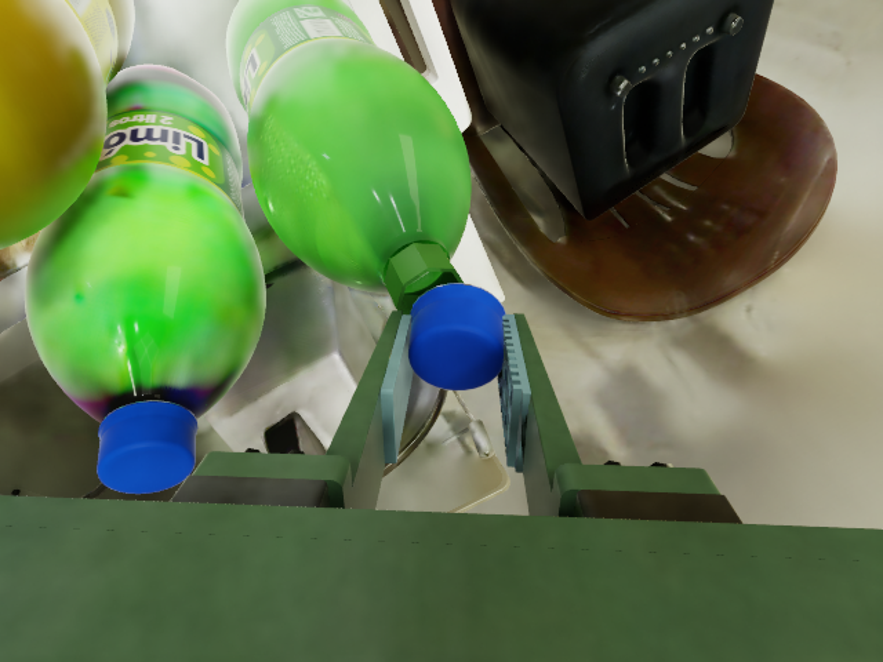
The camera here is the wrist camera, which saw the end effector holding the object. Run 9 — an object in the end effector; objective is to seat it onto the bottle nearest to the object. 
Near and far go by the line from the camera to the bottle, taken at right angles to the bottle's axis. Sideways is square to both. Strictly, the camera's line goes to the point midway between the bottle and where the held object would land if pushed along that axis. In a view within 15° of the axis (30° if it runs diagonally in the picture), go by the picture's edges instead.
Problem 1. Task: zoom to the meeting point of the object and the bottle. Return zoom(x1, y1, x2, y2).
zoom(350, 220, 550, 420)
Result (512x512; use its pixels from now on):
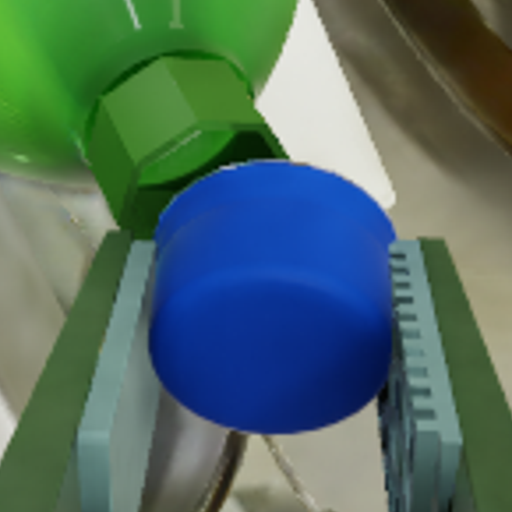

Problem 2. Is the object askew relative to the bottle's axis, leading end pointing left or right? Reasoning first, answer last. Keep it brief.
Leading end at (275, 256)
10 mm back along its center line: (272, 311)
If it were straight, that would be at (305, 308)
The difference has a component of 30.4 px left
At about 8.17 px/mm, that's 30.4 / 8.17 = 3.7 mm
Its rear end leans asin(3.7 / 10) = 22° that way, so its leading end points right
=> Right

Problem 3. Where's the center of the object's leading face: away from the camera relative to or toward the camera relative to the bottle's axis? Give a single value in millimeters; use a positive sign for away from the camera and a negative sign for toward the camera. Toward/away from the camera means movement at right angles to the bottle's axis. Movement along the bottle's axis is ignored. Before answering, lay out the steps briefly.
Leading end at (275, 256), bottle at (207, 195)
Gap along the axis ≈ 12.0 mm
Pushed straight on, it lands at (242, 198)
Its miss has a component of 19.7 px away from the camera
Scale that way ≈ 5.37 px/mm
Offset = 19.7 / 5.37 = 3.7 mm
=> 3.7
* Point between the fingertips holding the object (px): (273, 321)
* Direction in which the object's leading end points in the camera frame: [0.05, -0.70, 0.71]
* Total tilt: 24 deg
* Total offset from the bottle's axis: 5.2 mm
